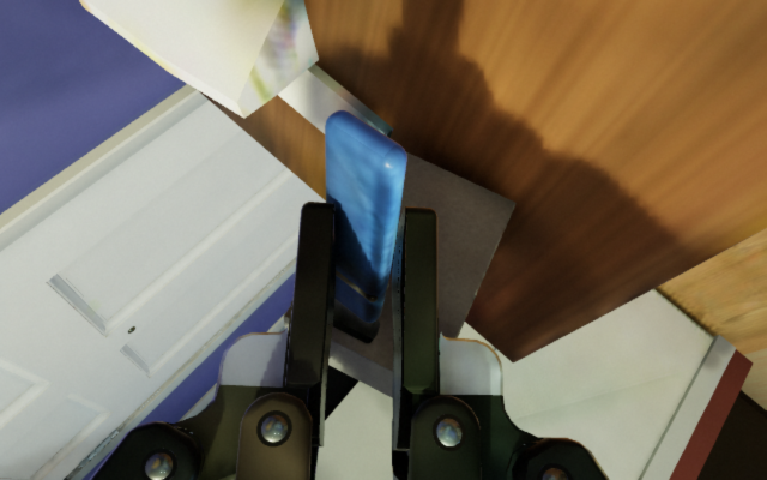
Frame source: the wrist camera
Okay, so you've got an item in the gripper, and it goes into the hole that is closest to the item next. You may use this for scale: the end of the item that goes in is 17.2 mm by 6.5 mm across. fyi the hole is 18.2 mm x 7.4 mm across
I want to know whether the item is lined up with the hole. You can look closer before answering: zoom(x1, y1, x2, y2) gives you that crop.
zoom(180, 120, 470, 410)
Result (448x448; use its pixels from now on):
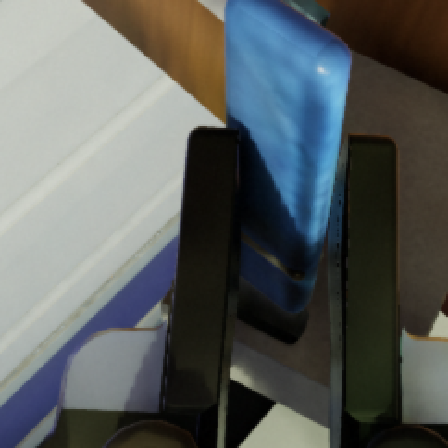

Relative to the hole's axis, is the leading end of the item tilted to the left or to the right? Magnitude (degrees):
2° right

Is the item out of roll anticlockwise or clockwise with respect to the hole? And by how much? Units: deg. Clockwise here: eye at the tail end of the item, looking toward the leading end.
15° clockwise

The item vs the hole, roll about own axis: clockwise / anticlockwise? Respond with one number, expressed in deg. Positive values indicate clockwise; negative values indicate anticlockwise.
15

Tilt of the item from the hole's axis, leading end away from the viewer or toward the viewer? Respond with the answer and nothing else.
toward

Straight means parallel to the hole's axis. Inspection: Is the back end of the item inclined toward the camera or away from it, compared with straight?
The back end is inclined 10° away from the camera.
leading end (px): (266, 282)
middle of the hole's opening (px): (259, 307)
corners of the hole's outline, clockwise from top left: (224, 268), (313, 313), (295, 348), (204, 302)
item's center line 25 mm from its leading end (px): (275, 191)
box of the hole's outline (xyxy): [204, 268, 313, 348]
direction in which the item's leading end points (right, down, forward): [-0.10, 0.61, 0.79]
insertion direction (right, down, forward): [-0.11, 0.45, 0.88]
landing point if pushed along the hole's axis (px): (261, 309)
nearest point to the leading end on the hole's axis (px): (263, 280)
